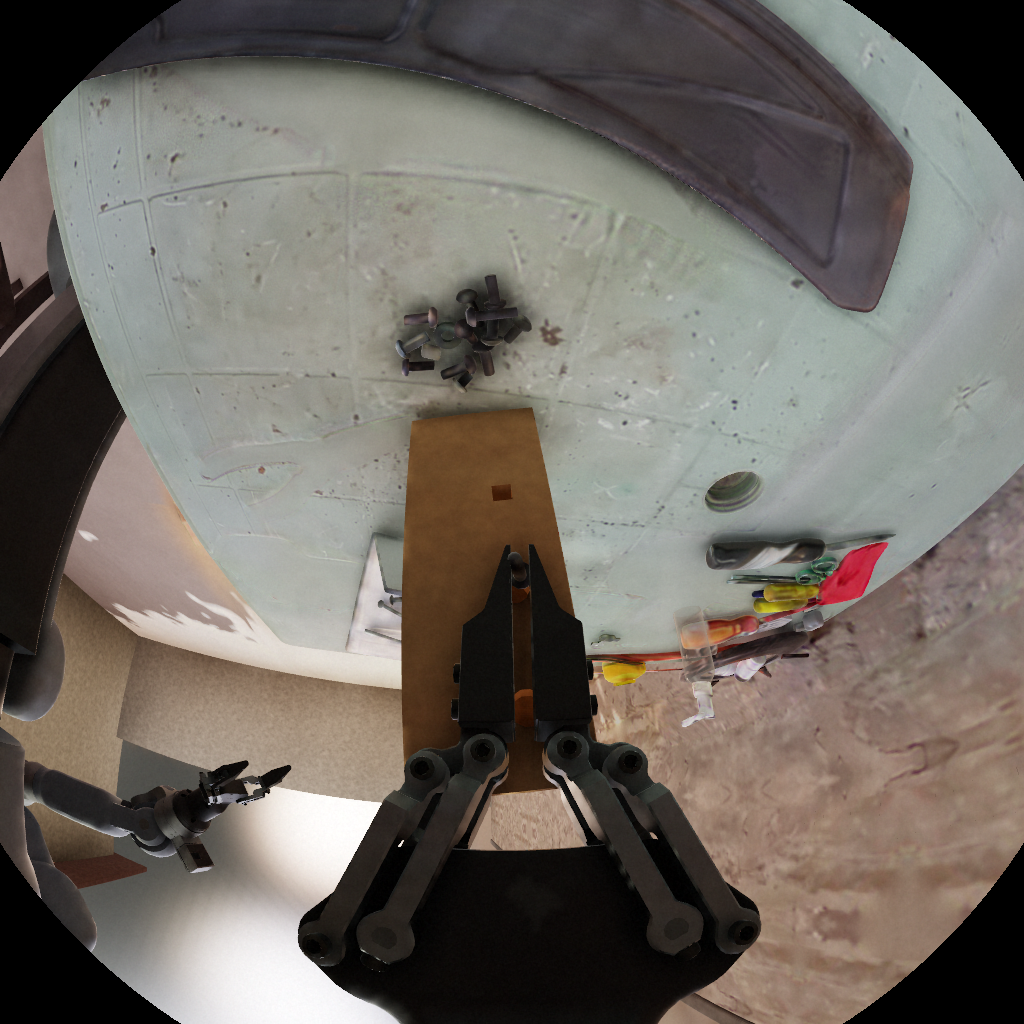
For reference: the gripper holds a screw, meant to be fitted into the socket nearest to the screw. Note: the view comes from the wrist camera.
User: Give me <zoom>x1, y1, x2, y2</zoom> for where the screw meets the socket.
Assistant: <zoom>470, 530, 580, 640</zoom>
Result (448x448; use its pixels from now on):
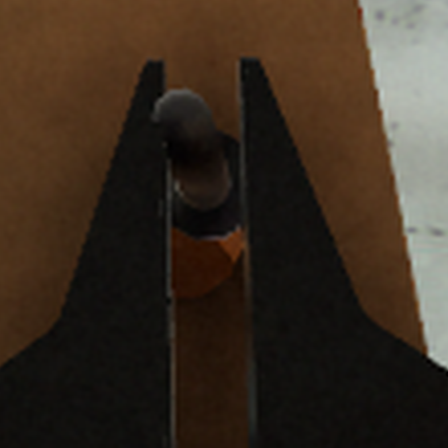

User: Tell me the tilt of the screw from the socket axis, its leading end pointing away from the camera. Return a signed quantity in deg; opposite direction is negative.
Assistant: 13

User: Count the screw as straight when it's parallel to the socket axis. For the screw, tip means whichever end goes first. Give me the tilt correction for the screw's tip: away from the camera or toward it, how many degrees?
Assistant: Toward the camera, 13°

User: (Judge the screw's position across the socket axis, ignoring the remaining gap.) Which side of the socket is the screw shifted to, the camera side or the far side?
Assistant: The far side, 1.9 mm.

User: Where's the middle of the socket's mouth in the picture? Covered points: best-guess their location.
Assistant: (175, 233)

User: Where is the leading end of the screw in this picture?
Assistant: (205, 189)

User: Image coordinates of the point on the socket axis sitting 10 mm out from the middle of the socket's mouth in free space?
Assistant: (170, 179)

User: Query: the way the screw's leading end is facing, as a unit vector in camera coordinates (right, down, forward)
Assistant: [0.04, 0.39, 0.92]

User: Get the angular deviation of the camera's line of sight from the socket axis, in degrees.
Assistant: 26 degrees

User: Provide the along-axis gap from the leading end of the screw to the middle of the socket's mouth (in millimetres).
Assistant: 4.1 mm

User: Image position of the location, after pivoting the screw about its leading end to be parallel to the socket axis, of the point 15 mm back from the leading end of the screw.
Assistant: (200, 100)

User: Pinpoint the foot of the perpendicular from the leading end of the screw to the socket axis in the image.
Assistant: (173, 212)

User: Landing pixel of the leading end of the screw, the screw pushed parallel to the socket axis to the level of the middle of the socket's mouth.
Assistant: (206, 211)
